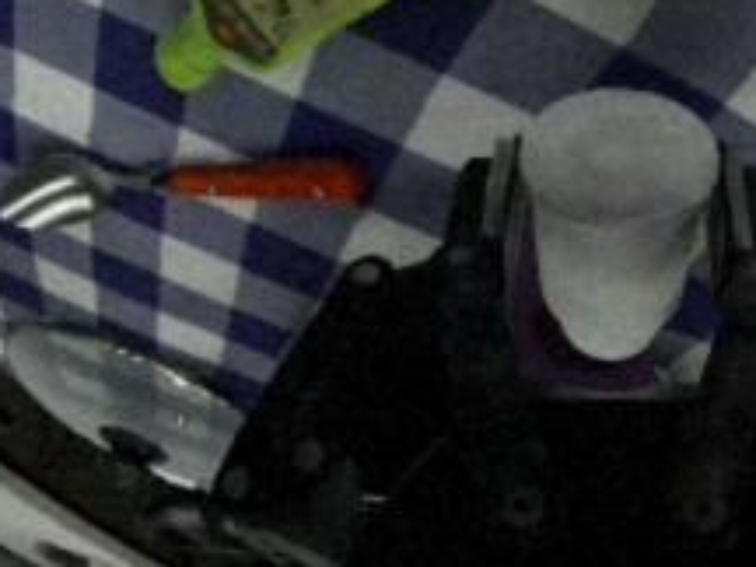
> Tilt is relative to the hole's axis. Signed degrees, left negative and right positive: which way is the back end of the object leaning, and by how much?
-9°

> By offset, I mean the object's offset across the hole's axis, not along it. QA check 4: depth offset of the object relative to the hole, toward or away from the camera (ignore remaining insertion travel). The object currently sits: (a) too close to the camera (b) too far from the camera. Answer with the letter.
a

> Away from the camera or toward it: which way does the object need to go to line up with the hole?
away

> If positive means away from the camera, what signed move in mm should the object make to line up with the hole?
+20 mm

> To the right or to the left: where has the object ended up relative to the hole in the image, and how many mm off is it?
To the right, 8 mm

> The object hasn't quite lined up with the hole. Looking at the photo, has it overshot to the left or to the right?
It has overshot to the right.
